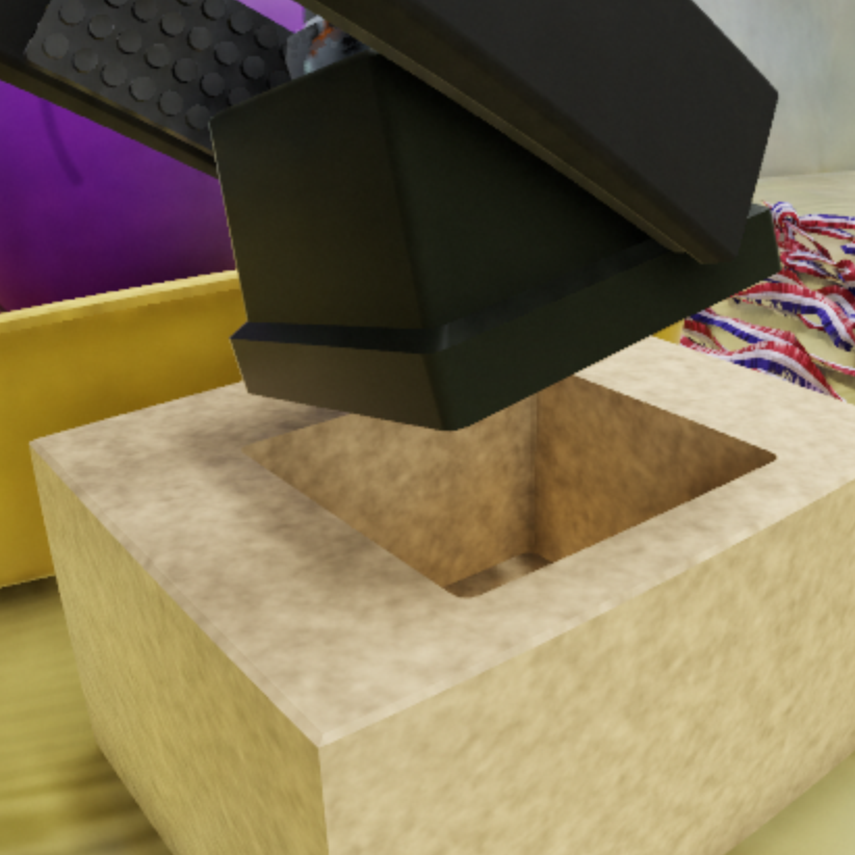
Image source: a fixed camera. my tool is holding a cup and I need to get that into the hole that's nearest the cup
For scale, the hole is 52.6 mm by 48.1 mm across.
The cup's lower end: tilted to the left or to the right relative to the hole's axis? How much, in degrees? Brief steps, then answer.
Lower end at (507, 329)
20 mm back along its center line: (463, 169)
If it were straight, that would be at (504, 165)
The difference has a component of 41.0 px to the left
At about 8.6 px/mm, that's 41.0 / 8.6 = 4.8 mm
Its top leans asin(4.8 / 20) = 14° that way, so its lower end points to the right
Final answer: right, 14 deg

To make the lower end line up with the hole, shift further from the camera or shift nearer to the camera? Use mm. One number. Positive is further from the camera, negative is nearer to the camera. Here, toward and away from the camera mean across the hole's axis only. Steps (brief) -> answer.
Lower end at (507, 329), hole at (507, 451)
Gap along the axis ≈ 16.2 mm
Pushed straight in, it lands at (507, 452)
Its miss has a component of 0.3 px nearer to the camera
Scale that way ≈ 3.24 px/mm
Offset = 0.3 / 3.24 = 0.1 mm
Final answer: +0.1

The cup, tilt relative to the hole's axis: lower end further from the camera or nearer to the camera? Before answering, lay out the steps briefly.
If it were straight, the cup would be seen about 73° from end-on
It's seen about 77° from end-on
Its top leans 77 - 73 = 4° further from the camera, so its lower end points nearer to the camera
Final answer: nearer
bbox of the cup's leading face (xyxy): [242, 267, 788, 433]
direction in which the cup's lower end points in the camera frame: [0.29, 0.91, 0.31]
